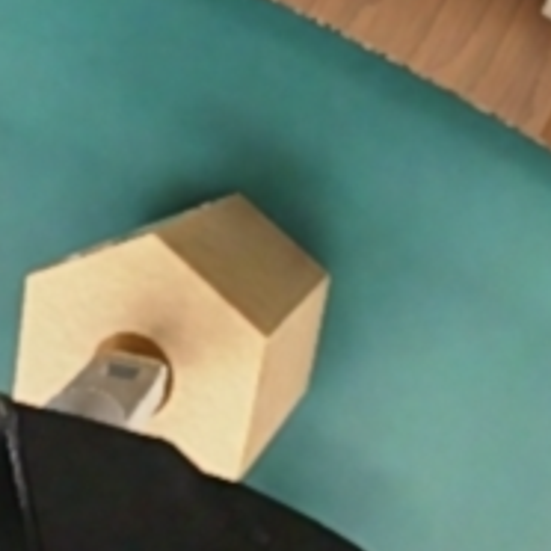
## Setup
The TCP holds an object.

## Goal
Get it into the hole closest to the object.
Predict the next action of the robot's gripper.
Swing the object's tail end 9° to the left, pivoting on its leading end. Shift the object 1.5 mm to the left and 2.2 mm toward the bottom of the picture. Then push it straight in.
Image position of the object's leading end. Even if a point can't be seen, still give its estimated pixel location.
(138, 363)
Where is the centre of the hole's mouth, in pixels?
(131, 375)
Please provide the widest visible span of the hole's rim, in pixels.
93
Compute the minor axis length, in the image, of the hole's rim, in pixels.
81
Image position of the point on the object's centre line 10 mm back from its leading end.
(117, 391)
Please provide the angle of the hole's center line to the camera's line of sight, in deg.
29
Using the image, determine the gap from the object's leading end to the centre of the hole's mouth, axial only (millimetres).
1.4
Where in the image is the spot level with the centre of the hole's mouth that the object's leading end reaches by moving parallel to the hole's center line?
(143, 360)
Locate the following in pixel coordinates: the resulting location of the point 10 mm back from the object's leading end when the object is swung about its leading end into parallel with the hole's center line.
(104, 388)
